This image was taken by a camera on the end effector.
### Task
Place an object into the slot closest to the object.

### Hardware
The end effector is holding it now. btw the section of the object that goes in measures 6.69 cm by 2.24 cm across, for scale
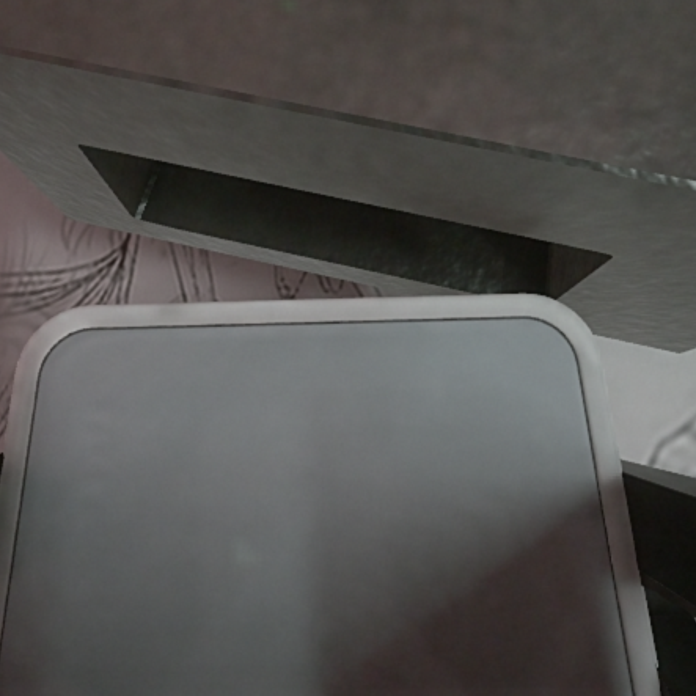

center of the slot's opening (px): [333, 234]
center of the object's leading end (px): [311, 317]
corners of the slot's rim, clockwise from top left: [75, 143], [615, 255], [544, 309], [133, 219]
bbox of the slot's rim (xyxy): [75, 143, 615, 309]
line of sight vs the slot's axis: 67 degrees
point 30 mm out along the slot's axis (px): [279, 455]
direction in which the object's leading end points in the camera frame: [-0.02, -0.94, 0.34]
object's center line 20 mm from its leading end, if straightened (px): [272, 472]
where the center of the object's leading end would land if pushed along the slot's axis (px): [330, 238]
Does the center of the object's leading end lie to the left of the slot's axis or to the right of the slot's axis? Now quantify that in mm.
0 mm
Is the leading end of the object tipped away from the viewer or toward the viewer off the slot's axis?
toward
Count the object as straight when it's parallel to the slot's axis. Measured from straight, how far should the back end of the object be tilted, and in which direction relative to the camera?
2°, toward the camera
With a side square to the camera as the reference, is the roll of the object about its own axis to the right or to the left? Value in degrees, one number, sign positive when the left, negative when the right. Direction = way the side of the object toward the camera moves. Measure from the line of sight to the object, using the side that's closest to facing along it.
2
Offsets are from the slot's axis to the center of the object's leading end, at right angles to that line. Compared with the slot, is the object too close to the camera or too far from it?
Too far
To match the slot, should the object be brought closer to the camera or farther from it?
Closer
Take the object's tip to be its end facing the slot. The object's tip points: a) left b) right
a
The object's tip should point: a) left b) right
b
